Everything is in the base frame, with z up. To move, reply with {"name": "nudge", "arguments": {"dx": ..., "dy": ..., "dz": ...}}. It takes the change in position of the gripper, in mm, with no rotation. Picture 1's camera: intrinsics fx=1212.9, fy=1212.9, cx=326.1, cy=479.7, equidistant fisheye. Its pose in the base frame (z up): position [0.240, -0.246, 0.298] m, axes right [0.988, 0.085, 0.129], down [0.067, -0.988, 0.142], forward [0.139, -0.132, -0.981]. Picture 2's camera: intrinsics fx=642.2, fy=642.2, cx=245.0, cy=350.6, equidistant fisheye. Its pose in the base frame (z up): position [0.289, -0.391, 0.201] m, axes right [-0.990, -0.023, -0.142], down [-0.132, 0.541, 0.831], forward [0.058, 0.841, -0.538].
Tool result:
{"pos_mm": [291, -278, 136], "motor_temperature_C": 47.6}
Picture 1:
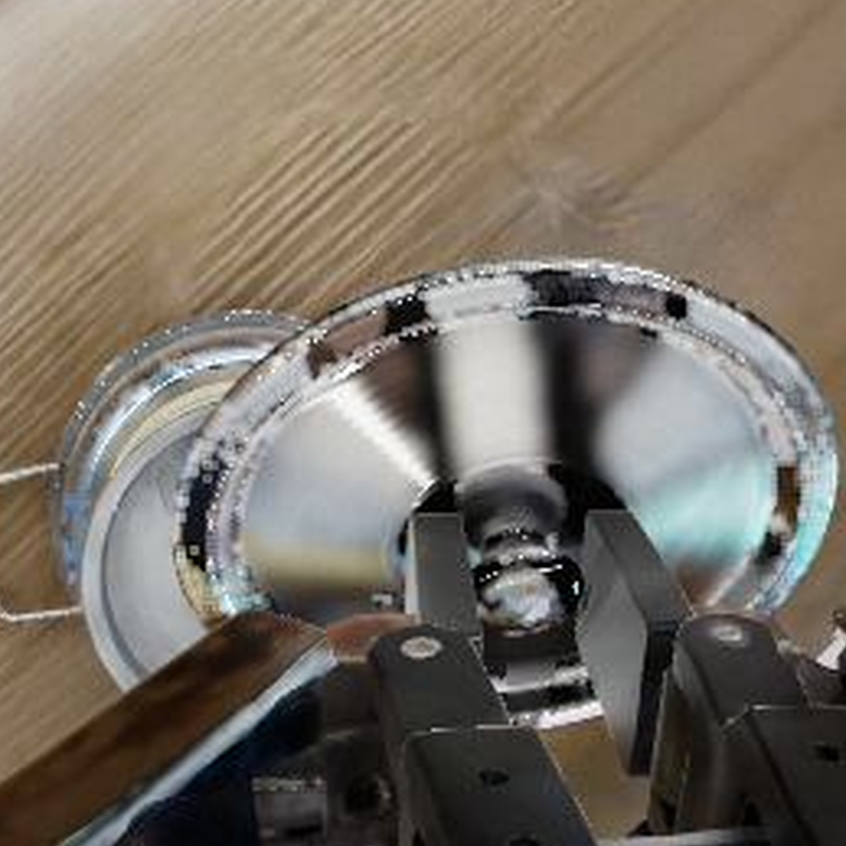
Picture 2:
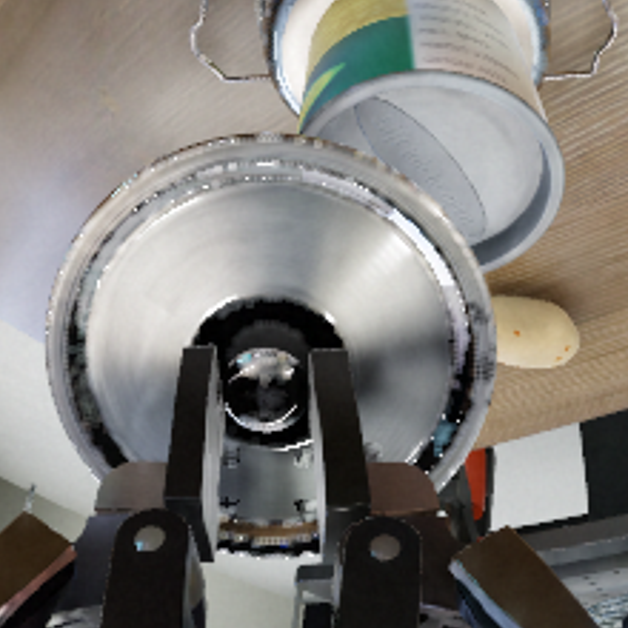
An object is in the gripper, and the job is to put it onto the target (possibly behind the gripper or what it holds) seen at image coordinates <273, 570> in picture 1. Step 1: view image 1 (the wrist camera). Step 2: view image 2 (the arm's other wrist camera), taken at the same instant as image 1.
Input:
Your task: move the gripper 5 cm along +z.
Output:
{"name": "nudge", "arguments": {"dx": 0, "dy": 0, "dz": 50}}
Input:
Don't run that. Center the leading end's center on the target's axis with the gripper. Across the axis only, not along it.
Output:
{"name": "nudge", "arguments": {"dx": -30, "dy": -17, "dz": 0}}
